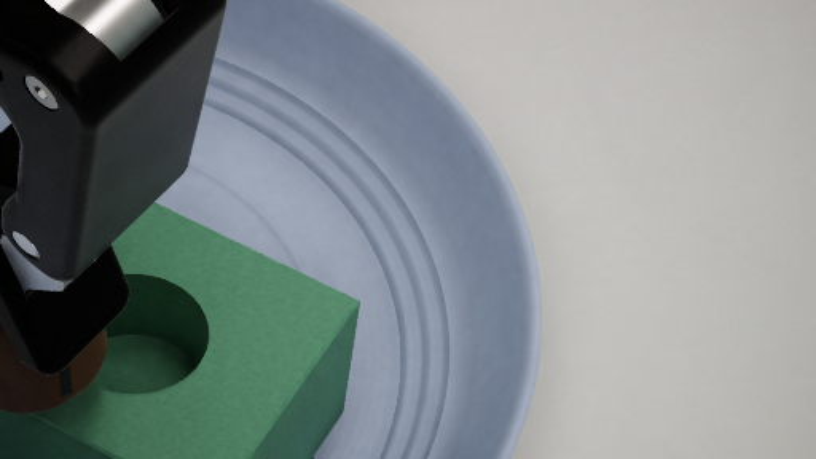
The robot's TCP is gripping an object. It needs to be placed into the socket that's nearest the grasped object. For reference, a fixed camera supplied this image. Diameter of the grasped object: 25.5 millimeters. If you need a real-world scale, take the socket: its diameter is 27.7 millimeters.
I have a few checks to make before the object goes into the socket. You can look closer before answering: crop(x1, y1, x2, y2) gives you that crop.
crop(20, 129, 350, 459)
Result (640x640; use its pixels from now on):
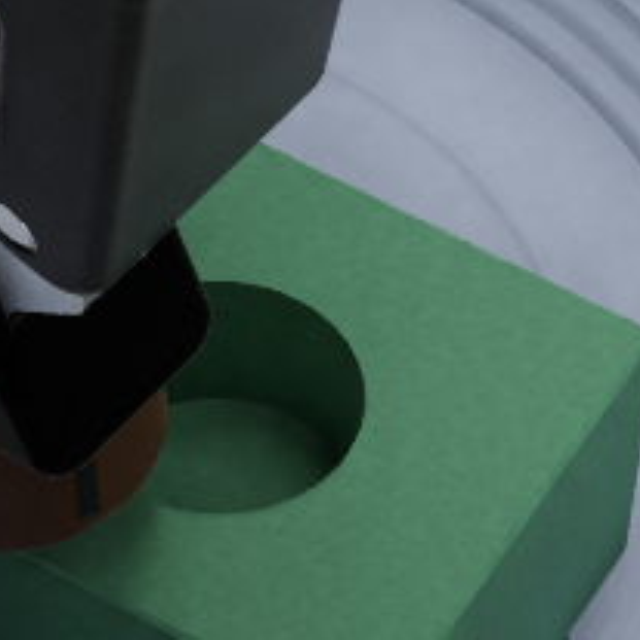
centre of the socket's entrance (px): [219, 395]
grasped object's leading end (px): [37, 451]
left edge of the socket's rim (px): [70, 396]
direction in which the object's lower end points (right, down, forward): [0.15, 0.68, 0.72]
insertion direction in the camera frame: [-0.11, 0.64, 0.76]
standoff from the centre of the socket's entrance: 5 mm
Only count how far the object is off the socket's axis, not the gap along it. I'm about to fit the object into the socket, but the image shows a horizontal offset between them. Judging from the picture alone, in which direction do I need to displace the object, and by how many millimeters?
Right, 17 mm.
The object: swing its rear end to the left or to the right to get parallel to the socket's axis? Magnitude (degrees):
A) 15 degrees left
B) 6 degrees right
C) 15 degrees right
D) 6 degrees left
C
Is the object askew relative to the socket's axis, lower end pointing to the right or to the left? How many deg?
15 degrees right
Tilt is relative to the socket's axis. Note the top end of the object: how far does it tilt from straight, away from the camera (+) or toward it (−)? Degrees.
5°
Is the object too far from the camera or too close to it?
Too close to the camera, by 10 mm.
